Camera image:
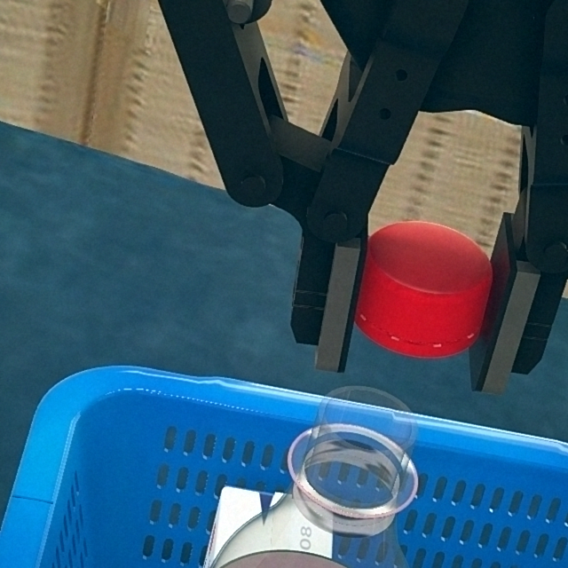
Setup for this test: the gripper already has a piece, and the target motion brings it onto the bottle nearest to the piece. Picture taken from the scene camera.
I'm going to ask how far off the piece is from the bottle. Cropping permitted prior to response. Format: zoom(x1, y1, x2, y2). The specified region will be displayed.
zoom(250, 210, 550, 510)
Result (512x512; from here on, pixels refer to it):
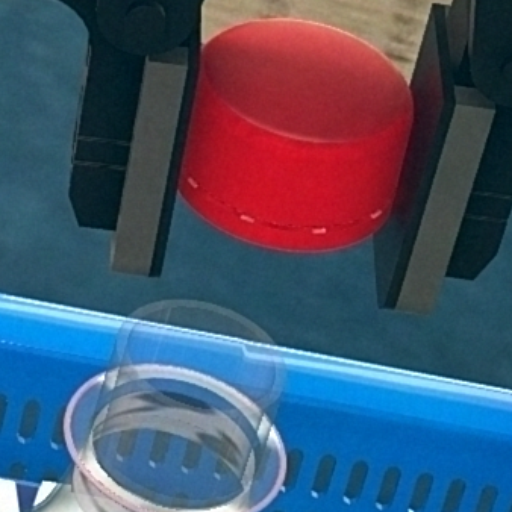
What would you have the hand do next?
Swing the piece's rear end 2.8° right and 2.1° away from the camera, pivoting on its lower end. Shift the piece 3.1 mm left and 2.5 mm towards the camera. Then guide it straight on.
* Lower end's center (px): (280, 178)
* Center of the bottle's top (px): (201, 357)
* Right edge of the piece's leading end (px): (391, 207)
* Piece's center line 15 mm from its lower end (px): (302, 90)
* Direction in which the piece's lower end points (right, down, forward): [-0.14, 0.79, 0.60]
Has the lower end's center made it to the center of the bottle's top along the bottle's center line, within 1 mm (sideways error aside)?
No
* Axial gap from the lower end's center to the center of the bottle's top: 31.9 mm
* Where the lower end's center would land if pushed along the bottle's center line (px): (226, 353)
